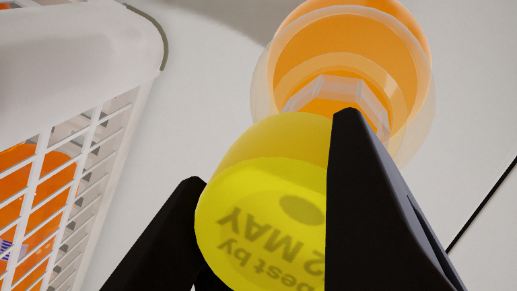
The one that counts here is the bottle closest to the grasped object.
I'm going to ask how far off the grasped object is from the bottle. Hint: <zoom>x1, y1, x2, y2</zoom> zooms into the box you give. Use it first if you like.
<zoom>200, 30, 450, 280</zoom>
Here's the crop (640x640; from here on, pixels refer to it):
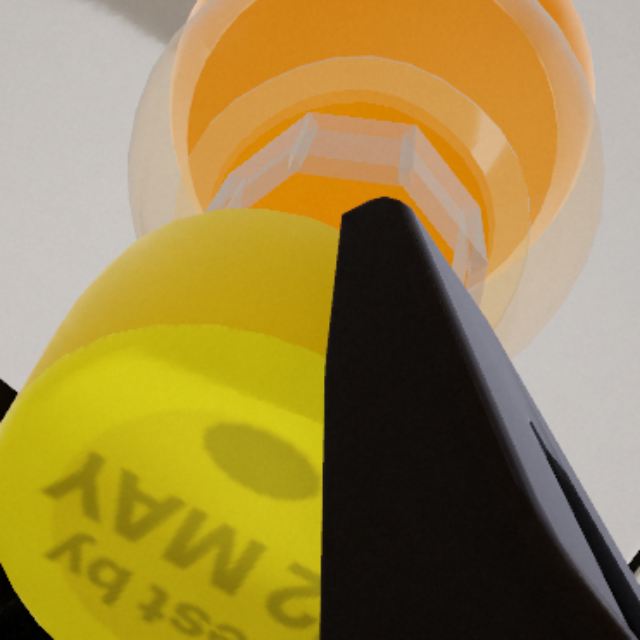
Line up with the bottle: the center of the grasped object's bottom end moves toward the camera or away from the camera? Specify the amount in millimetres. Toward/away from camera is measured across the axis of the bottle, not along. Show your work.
Leading end at (255, 389), bottle at (331, 299)
Gap along the axis ≈ 8.0 mm
Pushed straight on, it lands at (269, 346)
Its miss has a component of 62.4 px away from the camera
Scale that way ≈ 12.1 px/mm
Offset = 62.4 / 12.1 = 5.2 mm
So: Toward, 5.2 mm
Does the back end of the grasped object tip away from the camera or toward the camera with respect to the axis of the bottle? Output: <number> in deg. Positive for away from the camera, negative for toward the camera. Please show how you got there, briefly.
If it were straight, the grasped object would be seen about 26° from end-on
It's seen about 30° from end-on
Its back end leans 30 - 26 = 4° away from the camera, so its leading end points toward the camera
So: 4
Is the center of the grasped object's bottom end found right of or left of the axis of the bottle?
Left
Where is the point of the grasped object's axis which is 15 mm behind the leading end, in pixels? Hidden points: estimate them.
(217, 510)
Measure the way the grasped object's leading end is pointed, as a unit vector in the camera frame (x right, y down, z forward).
[0.23, -0.41, 0.88]
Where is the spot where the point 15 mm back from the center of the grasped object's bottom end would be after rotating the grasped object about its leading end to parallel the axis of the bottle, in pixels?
(220, 494)
